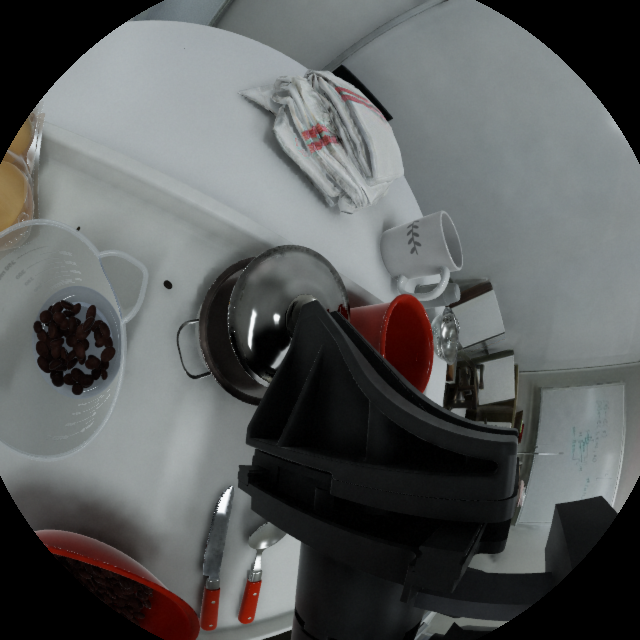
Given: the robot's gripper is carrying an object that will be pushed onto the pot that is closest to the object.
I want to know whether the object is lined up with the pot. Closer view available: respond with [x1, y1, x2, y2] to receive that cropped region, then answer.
[170, 210, 430, 470]
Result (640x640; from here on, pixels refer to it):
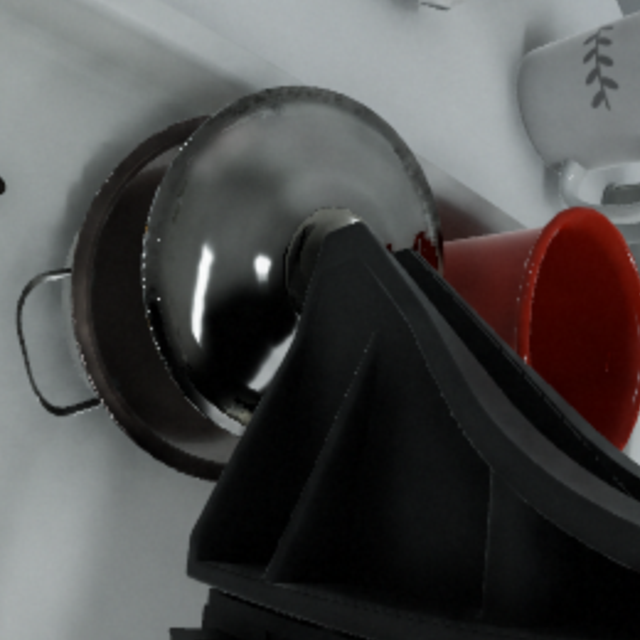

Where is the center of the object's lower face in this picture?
(317, 268)

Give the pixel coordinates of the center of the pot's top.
(256, 296)

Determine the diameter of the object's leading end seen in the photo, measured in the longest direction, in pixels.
362 px

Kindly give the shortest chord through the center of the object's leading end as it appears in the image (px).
300 px

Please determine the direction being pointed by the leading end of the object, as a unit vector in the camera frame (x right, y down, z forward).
[-0.65, -0.03, 0.76]

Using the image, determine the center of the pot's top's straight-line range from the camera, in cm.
15.9 cm

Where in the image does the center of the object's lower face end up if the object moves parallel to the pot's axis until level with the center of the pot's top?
(284, 273)

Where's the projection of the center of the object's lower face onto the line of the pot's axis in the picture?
(287, 293)

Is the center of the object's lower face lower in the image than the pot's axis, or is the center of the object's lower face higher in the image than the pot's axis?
Higher

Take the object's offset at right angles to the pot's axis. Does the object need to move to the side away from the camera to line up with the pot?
No

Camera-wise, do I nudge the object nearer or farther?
nearer

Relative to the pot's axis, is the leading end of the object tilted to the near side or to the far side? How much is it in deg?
Far side, 1.3°

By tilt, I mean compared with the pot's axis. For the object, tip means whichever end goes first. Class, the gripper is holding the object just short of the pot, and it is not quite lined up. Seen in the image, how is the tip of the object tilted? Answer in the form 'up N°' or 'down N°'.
up 6.8°
